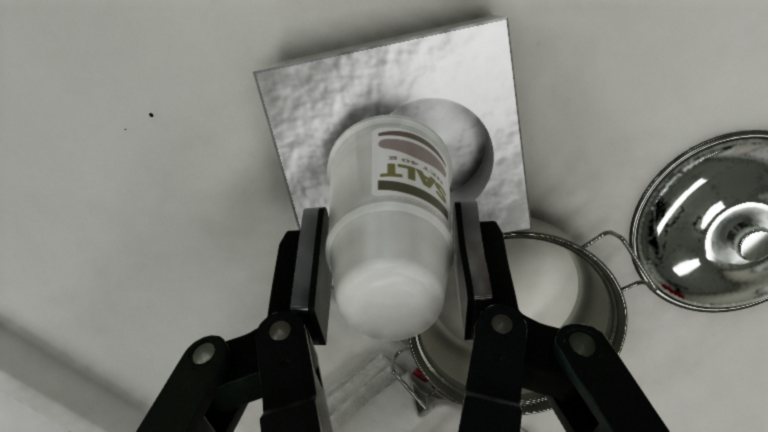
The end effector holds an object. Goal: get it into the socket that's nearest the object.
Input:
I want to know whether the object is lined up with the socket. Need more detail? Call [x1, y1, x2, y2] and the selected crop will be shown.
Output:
[210, 10, 590, 390]
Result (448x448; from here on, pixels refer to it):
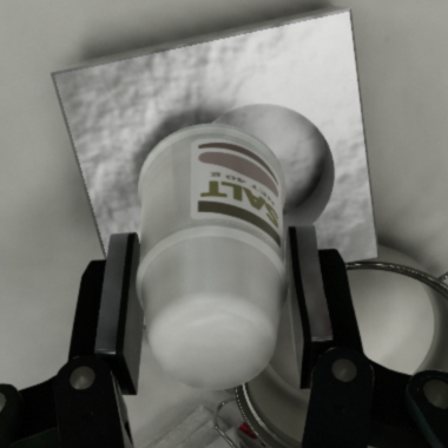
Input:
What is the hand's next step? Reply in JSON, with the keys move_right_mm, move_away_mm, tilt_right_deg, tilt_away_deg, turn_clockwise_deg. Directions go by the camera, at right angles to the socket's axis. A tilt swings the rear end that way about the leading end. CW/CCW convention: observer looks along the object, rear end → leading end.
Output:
{"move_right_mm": 15.6, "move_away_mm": 0.2, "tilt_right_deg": -3, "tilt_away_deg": -13, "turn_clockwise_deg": 0}
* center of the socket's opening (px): [260, 177]
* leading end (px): [211, 191]
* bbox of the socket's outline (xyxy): [188, 103, 334, 244]
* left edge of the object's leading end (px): [138, 188]
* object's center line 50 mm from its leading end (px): [209, 294]
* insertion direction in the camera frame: [0.07, -0.37, 0.93]
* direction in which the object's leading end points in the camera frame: [0.02, -0.57, 0.82]
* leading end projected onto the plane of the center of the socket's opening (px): [215, 173]
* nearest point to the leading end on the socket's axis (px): [261, 194]
